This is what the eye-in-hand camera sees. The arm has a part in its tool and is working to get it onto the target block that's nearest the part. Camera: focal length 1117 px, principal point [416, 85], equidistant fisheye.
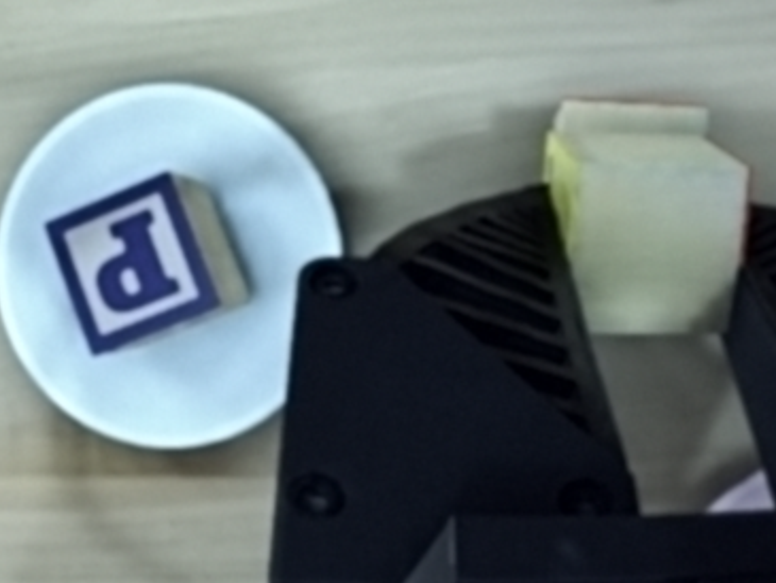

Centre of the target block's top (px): [633, 176]
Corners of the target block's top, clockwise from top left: [562, 95], [708, 103], [703, 257], [554, 250]
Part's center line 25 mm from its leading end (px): [652, 245]
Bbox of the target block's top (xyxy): [554, 95, 708, 257]
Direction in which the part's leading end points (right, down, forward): [-0.03, -0.14, 0.99]
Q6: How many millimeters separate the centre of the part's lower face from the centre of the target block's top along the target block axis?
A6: Hard to tell when looking along the axis: roughly 0 to 15 mm. A look from the side would settle it.
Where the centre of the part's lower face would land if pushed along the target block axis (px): [617, 210]
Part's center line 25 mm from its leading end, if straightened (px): [639, 200]
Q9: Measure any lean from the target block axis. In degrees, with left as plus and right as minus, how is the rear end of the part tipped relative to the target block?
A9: -5.4°
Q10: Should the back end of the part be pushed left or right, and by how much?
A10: Left, 5.4°
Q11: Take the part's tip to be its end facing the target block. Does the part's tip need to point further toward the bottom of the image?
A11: Yes
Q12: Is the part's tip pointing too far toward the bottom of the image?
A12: No
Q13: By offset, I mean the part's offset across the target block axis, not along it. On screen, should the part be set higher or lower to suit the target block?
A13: higher
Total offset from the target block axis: 7.4 mm
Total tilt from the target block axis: 18.1 deg
